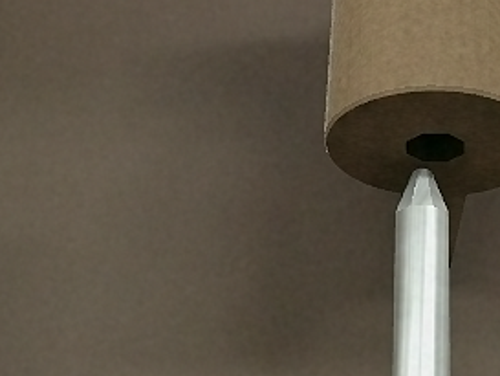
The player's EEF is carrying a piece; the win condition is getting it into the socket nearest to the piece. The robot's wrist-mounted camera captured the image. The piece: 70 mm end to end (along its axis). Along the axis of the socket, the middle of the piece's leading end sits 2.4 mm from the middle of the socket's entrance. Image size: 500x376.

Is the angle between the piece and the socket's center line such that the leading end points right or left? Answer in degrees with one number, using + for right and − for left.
0
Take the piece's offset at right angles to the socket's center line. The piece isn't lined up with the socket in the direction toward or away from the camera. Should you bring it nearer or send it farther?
Nearer
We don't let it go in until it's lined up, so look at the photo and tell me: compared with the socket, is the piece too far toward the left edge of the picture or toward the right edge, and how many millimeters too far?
Toward the left edge, 1.7 mm
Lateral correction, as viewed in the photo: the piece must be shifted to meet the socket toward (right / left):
Right
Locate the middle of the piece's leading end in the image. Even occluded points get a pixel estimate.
[422, 171]
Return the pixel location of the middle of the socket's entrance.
[435, 147]
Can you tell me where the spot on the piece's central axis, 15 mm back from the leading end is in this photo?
[421, 273]
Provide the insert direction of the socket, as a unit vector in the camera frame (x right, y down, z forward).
[0.04, -0.85, 0.52]
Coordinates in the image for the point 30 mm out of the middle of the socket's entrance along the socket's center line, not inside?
[433, 362]
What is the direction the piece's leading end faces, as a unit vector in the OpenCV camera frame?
[0.03, -0.85, 0.53]
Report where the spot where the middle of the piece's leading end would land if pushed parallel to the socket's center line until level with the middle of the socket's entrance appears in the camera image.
[422, 155]
